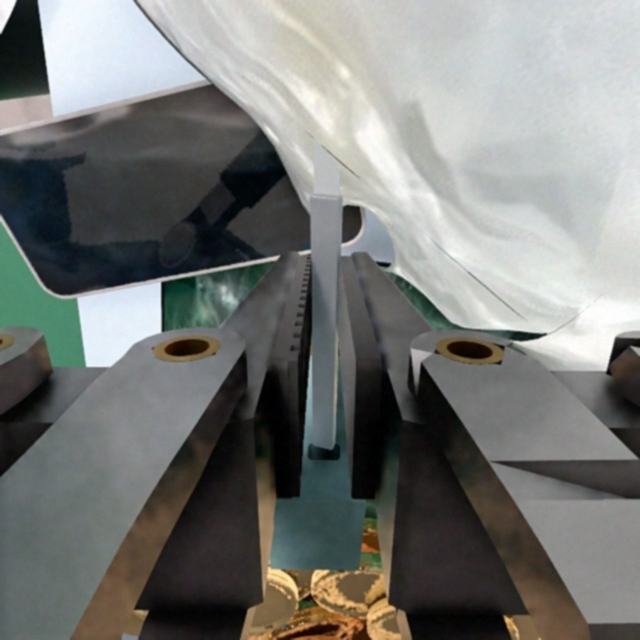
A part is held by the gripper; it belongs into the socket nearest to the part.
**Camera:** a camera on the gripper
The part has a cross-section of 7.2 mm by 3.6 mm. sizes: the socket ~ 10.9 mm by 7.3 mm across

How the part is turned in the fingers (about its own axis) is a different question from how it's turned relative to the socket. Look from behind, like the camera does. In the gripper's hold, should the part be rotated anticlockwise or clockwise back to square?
It should be rotated anticlockwise by 17 degrees.
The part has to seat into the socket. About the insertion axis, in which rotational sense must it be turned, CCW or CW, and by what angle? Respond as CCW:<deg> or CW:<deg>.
CCW:17
